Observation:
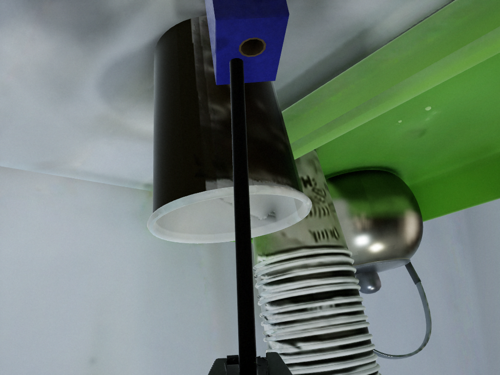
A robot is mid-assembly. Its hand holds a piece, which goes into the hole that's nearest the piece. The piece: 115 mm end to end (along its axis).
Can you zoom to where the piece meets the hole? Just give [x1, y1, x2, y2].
[160, 0, 340, 180]
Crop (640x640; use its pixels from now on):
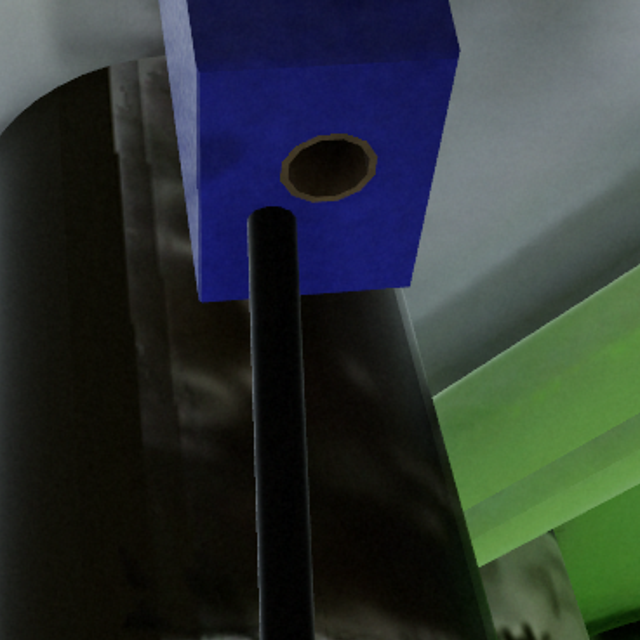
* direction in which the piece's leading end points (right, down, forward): [-0.04, -0.95, 0.32]
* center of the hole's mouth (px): (328, 168)

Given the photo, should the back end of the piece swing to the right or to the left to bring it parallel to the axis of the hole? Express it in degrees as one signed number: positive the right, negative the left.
5.9

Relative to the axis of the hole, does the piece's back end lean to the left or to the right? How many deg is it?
5.9 degrees left

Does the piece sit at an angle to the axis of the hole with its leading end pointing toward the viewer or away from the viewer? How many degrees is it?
2.0 degrees toward

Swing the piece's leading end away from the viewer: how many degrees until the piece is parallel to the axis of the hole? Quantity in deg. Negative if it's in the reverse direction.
2.0
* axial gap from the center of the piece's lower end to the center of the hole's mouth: 11 mm

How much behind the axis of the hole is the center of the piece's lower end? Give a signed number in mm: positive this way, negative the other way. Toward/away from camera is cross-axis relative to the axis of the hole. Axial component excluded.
-7

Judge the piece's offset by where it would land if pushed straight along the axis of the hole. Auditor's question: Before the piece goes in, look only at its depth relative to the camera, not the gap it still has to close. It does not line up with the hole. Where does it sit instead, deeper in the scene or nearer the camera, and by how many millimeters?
Nearer the camera, 7 mm
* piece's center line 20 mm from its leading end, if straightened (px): (304, 422)
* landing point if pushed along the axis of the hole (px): (256, 125)

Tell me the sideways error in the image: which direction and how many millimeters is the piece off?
Left, 6 mm

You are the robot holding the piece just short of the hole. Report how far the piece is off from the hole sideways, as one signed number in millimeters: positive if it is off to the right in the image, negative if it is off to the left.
-6 mm
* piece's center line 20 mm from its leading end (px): (279, 429)
